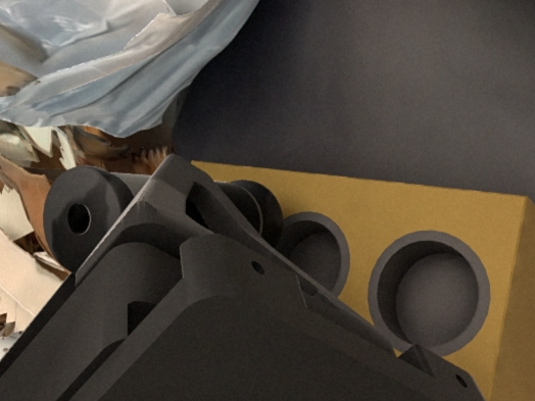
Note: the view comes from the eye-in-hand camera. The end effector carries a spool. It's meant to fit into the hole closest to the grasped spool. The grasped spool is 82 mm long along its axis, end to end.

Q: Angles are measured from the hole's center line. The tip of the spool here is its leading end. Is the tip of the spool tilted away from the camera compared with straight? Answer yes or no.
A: yes
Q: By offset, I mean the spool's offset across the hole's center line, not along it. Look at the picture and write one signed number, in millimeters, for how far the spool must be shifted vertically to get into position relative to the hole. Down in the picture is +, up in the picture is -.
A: +4 mm
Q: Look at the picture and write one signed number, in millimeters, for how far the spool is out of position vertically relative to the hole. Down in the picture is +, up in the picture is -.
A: -4 mm
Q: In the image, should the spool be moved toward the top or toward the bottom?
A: Bottom
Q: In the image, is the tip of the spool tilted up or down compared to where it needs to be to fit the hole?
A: up
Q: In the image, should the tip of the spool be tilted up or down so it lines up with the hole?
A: down
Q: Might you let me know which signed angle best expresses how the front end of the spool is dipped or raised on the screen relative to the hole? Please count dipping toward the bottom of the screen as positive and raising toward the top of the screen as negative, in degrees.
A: -15°
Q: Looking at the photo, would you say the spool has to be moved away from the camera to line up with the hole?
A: No
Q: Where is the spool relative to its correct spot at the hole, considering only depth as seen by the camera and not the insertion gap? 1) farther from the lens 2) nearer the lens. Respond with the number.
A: 1
